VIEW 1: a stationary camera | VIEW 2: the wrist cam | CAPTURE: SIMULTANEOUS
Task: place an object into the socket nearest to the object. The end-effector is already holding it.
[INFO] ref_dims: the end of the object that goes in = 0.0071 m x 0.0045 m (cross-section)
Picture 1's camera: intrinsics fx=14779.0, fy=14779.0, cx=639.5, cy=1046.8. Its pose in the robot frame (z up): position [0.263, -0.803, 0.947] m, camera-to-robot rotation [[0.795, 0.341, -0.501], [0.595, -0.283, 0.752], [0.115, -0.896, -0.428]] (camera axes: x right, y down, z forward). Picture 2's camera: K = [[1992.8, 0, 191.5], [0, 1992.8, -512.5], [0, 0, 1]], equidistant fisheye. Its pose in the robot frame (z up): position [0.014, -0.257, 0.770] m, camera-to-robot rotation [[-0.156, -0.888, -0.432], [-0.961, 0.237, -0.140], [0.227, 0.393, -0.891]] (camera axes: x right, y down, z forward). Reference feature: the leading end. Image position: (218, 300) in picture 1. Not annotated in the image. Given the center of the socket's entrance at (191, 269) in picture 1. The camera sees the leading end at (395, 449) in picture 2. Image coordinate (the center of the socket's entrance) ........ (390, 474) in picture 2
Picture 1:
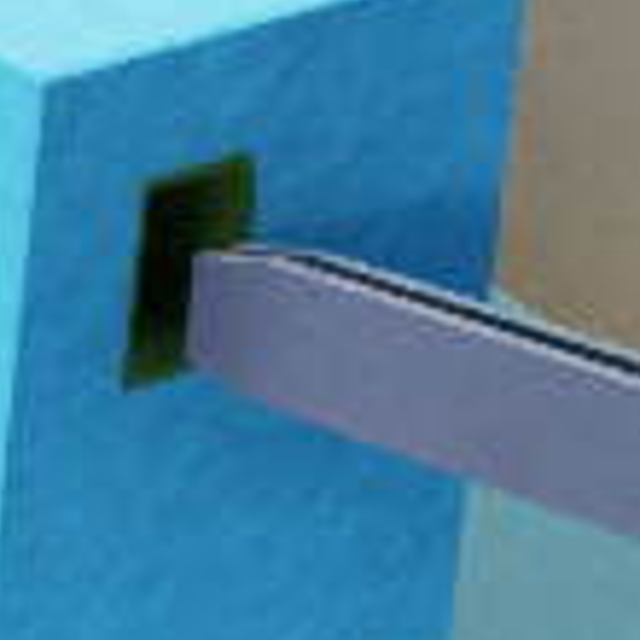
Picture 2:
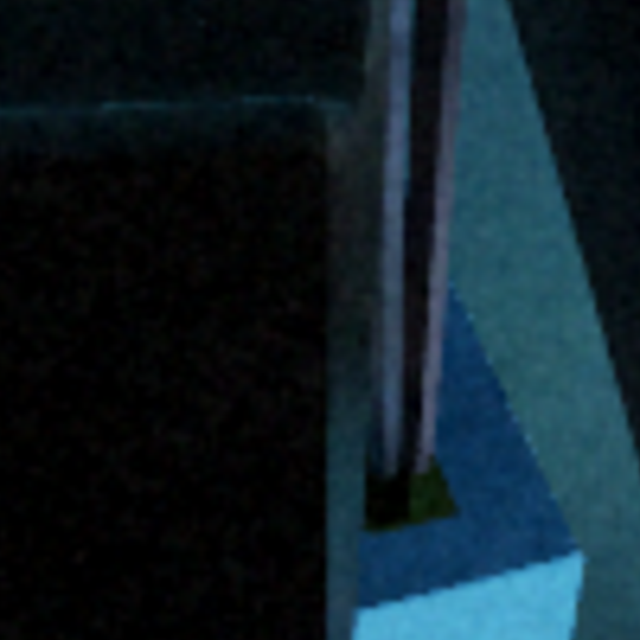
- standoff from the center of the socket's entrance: 2.5 mm
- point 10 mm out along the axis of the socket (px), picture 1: (339, 341)
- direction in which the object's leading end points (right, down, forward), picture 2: [0.04, 0.87, 0.49]
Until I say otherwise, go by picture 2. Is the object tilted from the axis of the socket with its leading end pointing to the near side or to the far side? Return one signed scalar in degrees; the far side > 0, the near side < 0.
5
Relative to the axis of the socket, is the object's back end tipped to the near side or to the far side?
near side
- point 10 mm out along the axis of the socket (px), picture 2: (393, 397)
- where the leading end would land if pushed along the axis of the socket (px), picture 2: (394, 468)
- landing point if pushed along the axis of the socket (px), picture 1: (181, 282)
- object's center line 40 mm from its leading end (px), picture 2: (411, 116)
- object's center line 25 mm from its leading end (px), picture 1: (607, 440)
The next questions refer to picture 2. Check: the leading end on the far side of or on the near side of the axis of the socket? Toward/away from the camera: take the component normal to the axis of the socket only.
far side
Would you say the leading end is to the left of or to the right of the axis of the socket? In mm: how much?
right, 0.3 mm
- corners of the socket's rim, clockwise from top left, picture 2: (330, 440), (414, 421), (451, 509), (365, 530)
